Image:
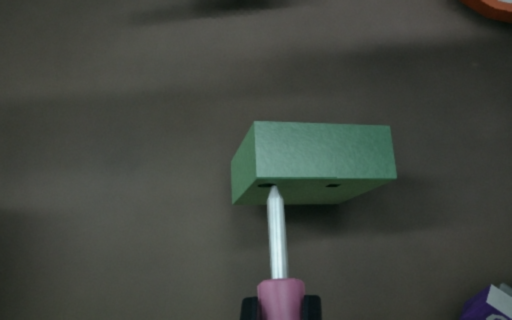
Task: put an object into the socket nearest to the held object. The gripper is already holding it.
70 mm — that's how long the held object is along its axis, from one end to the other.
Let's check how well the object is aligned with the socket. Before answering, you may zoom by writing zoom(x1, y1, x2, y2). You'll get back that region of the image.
zoom(220, 140, 320, 240)
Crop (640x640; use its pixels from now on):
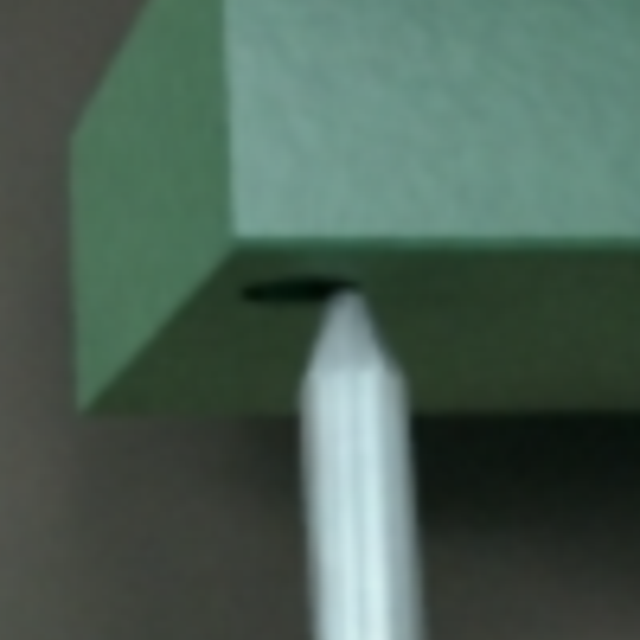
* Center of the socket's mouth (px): (300, 291)
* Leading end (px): (346, 294)
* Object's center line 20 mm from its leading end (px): (364, 568)
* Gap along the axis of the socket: 1.6 mm
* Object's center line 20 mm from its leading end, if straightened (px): (361, 578)
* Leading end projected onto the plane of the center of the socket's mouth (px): (344, 272)
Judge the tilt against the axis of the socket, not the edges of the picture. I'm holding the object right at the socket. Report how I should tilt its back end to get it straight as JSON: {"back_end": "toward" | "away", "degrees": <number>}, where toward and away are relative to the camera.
{"back_end": "away", "degrees": 10}
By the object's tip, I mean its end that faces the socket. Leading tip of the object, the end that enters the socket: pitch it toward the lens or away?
Toward the lens
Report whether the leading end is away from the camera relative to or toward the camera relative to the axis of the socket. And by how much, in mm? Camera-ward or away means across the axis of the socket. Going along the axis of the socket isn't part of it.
Can't tell exactly from this view: probably between 10.0 mm toward and 0.0 mm. A closer look or another angle would help.
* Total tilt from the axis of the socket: 10°
